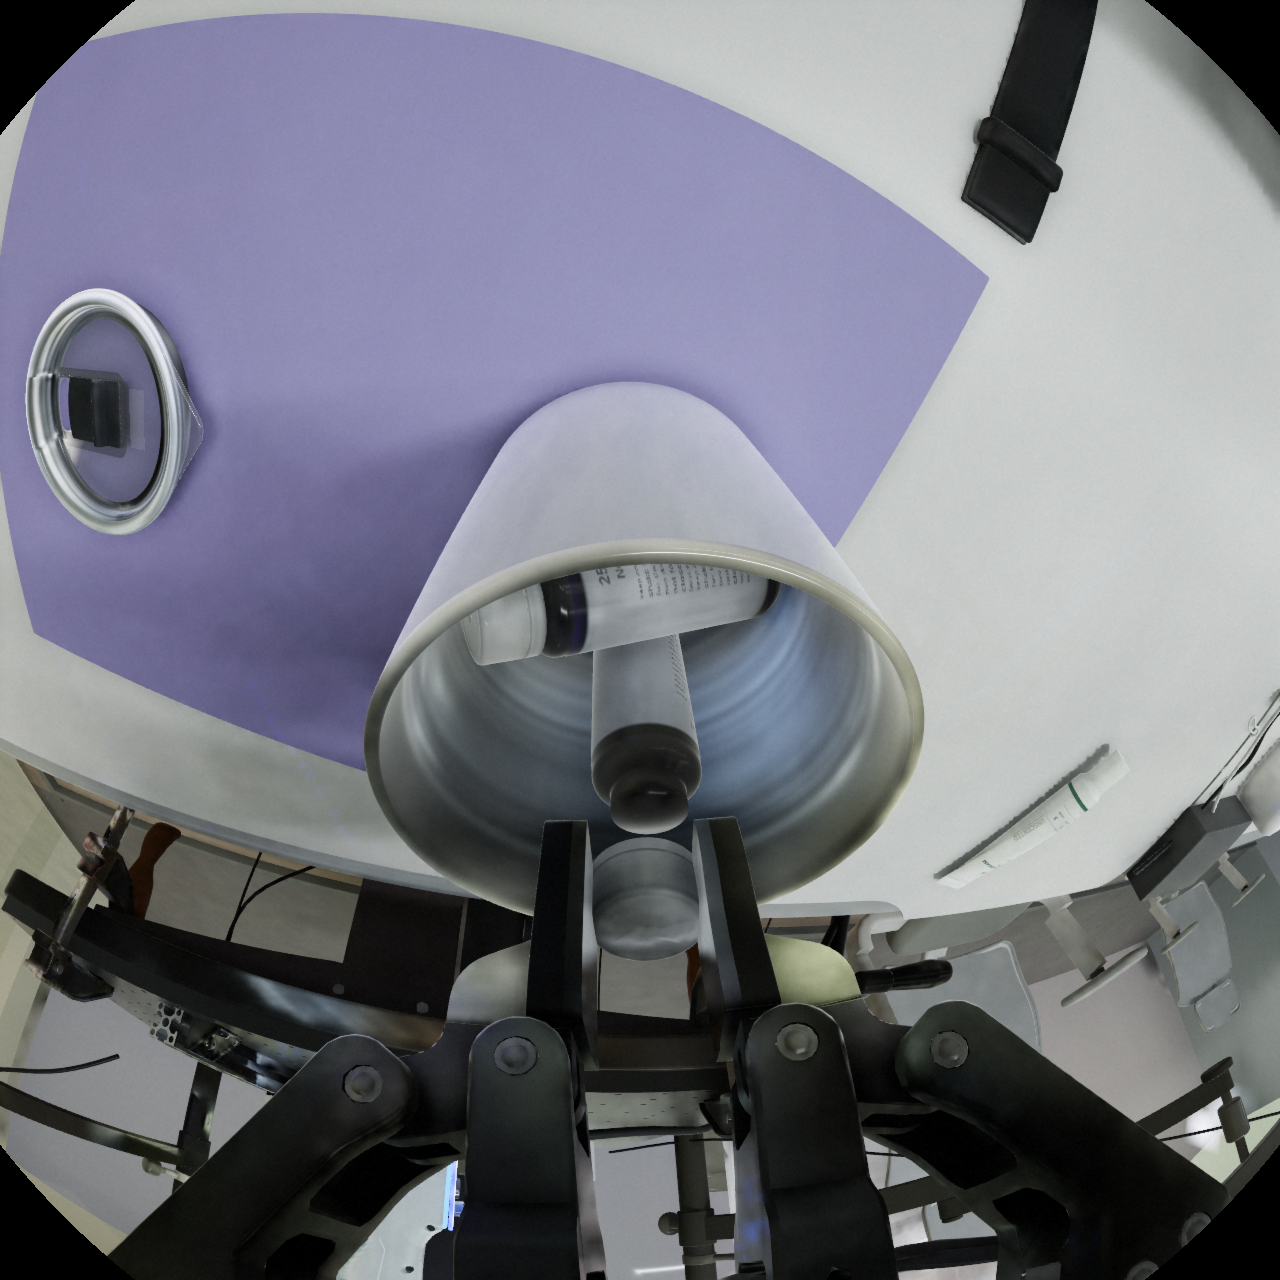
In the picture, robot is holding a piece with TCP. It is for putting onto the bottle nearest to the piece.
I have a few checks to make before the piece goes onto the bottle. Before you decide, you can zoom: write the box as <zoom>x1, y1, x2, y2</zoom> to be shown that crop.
<zoom>550, 750, 780, 980</zoom>
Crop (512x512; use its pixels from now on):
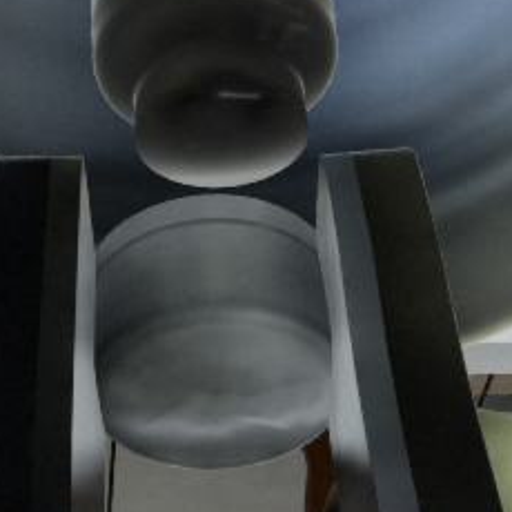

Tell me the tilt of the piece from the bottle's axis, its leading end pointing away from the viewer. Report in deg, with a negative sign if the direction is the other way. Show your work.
If it were straight, the piece would be seen about 60° from end-on
It's seen about 45° from end-on
Its tail end leans 60 - 45 = 15° toward the viewer, so its leading end points away from the viewer
So: 15

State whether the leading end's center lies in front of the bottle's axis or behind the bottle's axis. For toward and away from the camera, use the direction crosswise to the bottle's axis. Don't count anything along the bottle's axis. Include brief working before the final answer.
Leading end at (210,282), bottle at (222,138)
Gap along the axis ≈ 13.7 mm
Pushed straight on, it lands at (202,157)
Its miss has a component of 17.3 px away from the viewer
Scale that way ≈ 6.25 px/mm
Offset = 17.3 / 6.25 = 2.8 mm
So: Behind

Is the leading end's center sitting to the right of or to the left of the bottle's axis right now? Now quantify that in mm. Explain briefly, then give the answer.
Leading end at (210,282), bottle at (222,138)
Gap along the axis ≈ 13.7 mm
Pushed straight on, it lands at (202,157)
Its miss has a component of 20.8 px to the left
Scale that way ≈ 10.8 px/mm
Offset = 20.8 / 10.8 = 1.9 mm
So: Left, 1.9 mm
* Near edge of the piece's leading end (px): (203,191)
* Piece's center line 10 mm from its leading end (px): (216,366)
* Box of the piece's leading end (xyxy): [87, 191, 332, 362]
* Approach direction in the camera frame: [-0.05, -0.59, 0.81]
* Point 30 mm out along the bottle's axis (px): (245,437)
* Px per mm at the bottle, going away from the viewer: 6.4
